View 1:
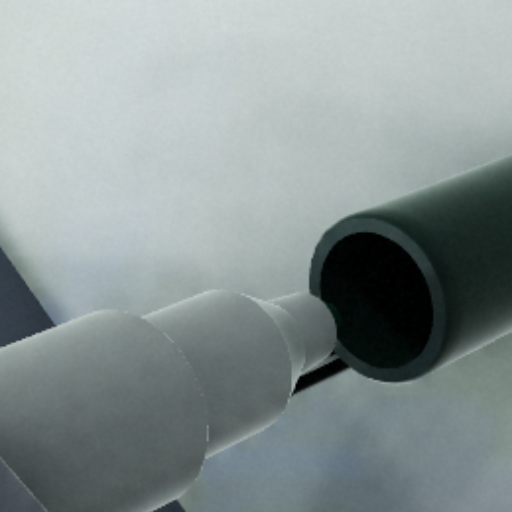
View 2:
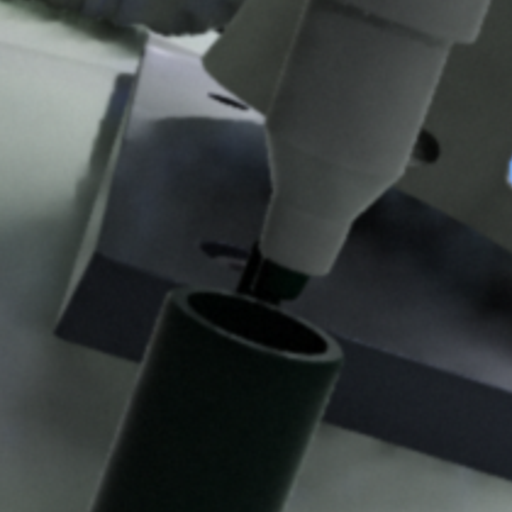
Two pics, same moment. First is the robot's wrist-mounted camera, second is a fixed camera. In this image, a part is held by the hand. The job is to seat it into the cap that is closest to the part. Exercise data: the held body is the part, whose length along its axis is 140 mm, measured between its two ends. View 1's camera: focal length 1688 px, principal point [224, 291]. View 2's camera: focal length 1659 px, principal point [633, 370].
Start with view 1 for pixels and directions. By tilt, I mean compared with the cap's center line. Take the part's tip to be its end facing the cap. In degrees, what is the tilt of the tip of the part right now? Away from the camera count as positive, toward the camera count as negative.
+5°

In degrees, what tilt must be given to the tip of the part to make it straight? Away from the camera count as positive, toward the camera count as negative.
-5°

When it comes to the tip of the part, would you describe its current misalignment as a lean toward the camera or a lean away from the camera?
Away

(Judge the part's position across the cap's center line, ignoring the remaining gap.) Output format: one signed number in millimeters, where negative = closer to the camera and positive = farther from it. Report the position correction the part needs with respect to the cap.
-4.1

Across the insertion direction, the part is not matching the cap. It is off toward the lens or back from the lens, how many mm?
Back from the lens, 4.1 mm.

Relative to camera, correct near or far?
Near
